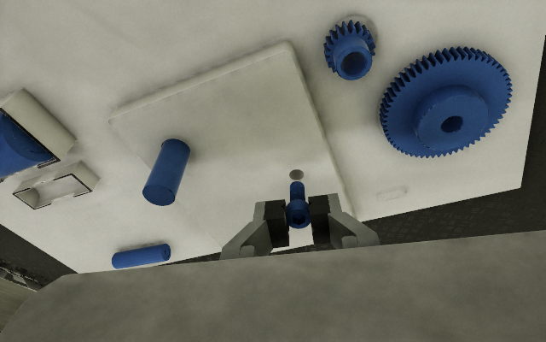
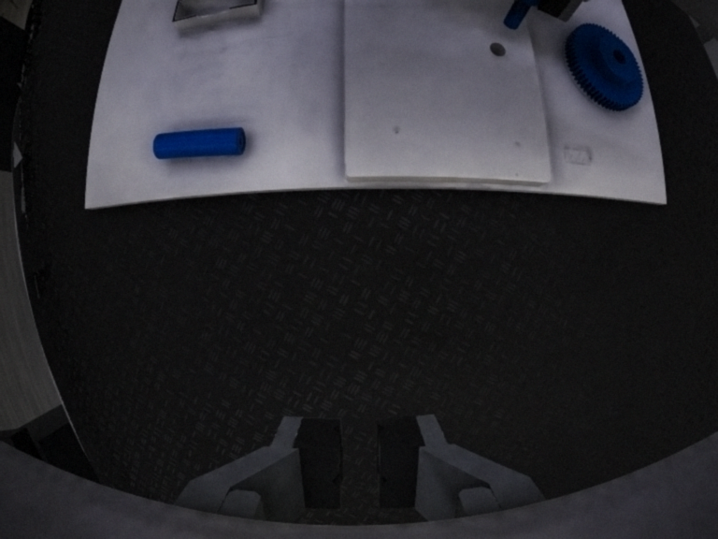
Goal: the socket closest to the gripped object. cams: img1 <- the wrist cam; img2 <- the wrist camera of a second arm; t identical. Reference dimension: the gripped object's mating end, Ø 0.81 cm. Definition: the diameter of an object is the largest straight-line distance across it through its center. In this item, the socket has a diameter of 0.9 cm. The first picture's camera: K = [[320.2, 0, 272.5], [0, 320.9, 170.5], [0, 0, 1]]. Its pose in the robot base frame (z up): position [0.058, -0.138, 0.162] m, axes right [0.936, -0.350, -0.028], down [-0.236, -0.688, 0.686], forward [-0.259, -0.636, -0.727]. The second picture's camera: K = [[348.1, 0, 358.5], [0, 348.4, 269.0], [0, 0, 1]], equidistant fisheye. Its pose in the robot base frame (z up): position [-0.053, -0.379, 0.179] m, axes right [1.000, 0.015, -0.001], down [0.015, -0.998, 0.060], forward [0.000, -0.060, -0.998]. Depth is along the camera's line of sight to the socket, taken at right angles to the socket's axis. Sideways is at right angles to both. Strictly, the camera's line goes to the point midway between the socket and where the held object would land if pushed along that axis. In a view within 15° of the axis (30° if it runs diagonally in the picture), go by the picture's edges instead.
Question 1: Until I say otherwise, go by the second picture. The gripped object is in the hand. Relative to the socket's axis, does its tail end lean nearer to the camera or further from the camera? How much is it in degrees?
11° further

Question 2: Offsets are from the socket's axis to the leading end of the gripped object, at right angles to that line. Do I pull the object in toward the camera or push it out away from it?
Pull it in toward the camera, 6.7 mm.

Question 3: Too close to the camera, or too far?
Too far.
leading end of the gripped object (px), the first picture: (297, 186)
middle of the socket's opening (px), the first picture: (296, 175)
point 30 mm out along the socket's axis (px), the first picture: (298, 213)
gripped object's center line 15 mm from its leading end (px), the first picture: (297, 203)
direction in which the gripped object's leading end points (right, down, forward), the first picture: [0.04, -0.52, 0.85]
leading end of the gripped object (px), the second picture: (510, 24)
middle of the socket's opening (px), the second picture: (497, 49)
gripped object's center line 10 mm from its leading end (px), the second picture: (518, 11)
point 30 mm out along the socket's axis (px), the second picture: (519, 19)
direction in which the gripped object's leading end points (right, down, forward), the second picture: [-0.06, 0.13, 0.99]
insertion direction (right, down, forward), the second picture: [0.00, -0.06, 1.00]
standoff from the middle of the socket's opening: 16.5 mm
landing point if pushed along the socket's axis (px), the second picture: (499, 40)
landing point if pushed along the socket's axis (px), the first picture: (296, 166)

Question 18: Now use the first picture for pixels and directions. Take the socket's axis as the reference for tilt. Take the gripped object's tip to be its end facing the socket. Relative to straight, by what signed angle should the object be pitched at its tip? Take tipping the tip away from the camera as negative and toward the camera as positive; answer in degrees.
+12°

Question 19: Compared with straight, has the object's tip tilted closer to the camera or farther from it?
Farther from the camera.
